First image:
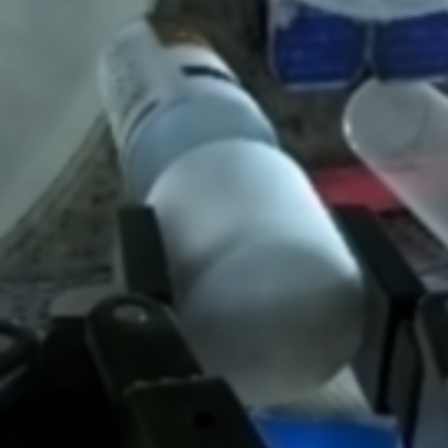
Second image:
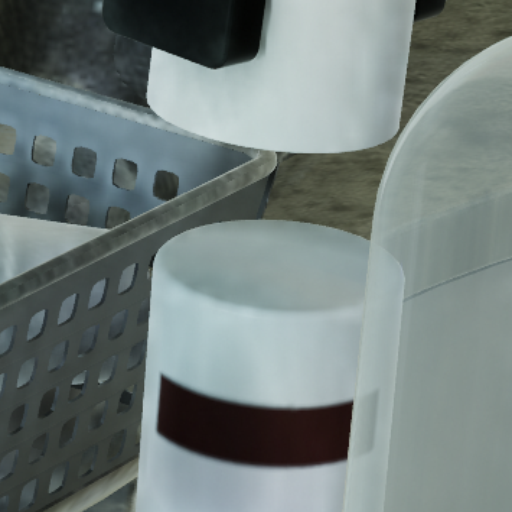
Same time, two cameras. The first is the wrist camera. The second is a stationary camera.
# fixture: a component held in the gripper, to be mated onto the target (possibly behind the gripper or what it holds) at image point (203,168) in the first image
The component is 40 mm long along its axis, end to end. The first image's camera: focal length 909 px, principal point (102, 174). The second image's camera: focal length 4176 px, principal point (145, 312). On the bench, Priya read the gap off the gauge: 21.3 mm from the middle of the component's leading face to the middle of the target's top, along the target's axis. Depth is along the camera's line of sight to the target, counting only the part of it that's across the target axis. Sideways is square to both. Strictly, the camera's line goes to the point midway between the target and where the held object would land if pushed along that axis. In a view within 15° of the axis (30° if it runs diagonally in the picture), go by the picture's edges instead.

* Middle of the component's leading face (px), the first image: (228, 219)
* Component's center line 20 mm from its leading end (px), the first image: (245, 266)
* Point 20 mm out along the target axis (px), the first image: (221, 205)
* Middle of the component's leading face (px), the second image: (273, 112)
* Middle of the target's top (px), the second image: (281, 262)
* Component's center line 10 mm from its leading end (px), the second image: (282, 40)
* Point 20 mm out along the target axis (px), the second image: (292, 123)
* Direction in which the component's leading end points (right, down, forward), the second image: [-0.11, 0.93, 0.34]
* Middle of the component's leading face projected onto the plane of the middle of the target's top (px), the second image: (261, 259)
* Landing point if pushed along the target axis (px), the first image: (208, 178)

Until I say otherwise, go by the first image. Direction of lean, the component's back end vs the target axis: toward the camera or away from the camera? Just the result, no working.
Toward

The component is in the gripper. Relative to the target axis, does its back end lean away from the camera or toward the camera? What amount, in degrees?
2° toward

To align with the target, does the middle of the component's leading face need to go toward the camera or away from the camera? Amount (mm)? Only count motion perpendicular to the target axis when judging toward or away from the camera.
2.8 mm toward

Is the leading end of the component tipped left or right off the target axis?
Right

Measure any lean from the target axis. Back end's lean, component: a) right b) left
b
